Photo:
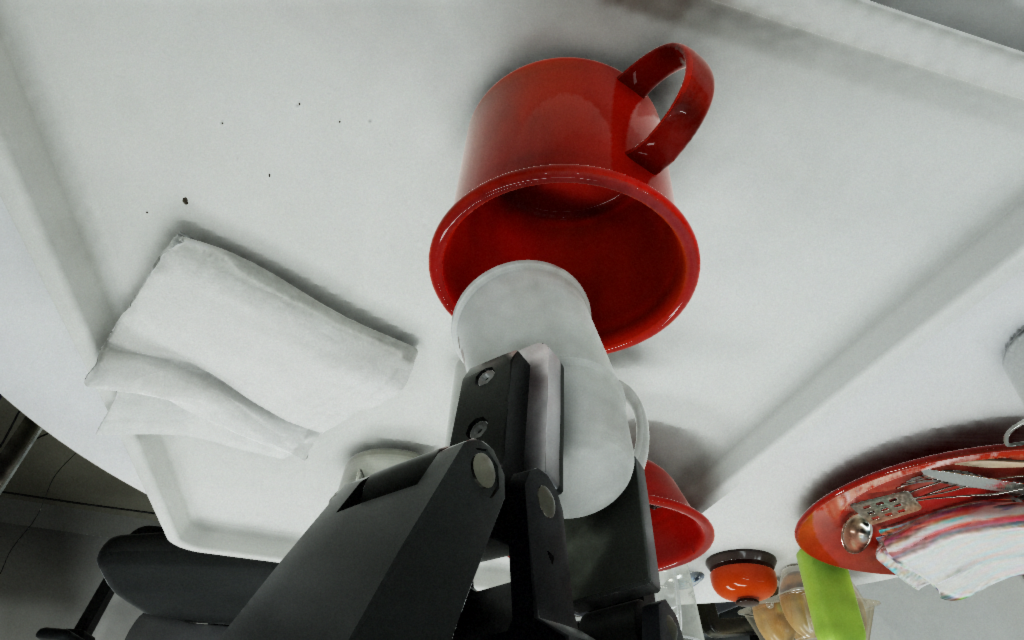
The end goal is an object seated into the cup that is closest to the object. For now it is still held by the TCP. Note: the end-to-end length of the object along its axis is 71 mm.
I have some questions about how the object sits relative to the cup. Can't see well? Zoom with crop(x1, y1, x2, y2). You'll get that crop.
crop(250, 50, 840, 640)
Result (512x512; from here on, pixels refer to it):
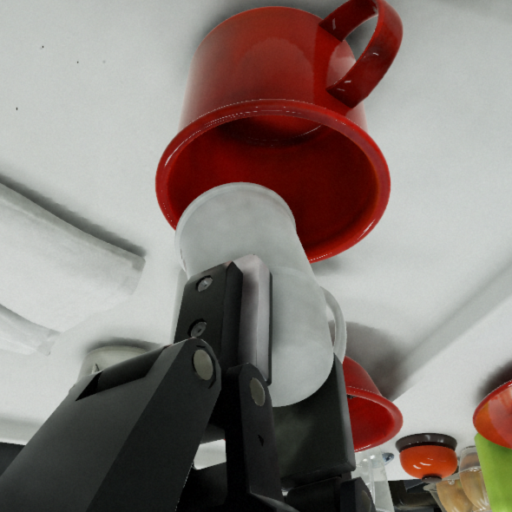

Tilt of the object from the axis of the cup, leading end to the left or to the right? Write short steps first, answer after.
Leading end at (235, 237)
50 mm back along its center line: (266, 323)
If it were straight, that would be at (228, 360)
The difference has a component of 37.8 px to the right
At about 3.32 px/mm, that's 37.8 / 3.32 = 11.4 mm
Its tail end leans asin(11.4 / 50) = 13° that way, so its leading end points to the left
Final answer: left

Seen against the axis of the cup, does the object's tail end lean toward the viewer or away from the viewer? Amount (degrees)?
19° toward

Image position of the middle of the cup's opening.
(270, 201)

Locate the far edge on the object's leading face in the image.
(239, 286)

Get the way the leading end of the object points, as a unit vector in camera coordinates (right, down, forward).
[-0.17, -0.50, 0.85]

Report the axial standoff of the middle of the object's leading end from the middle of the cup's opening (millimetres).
18.6

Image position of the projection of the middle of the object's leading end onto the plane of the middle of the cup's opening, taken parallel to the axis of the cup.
(237, 201)

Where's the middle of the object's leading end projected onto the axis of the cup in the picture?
(270, 237)
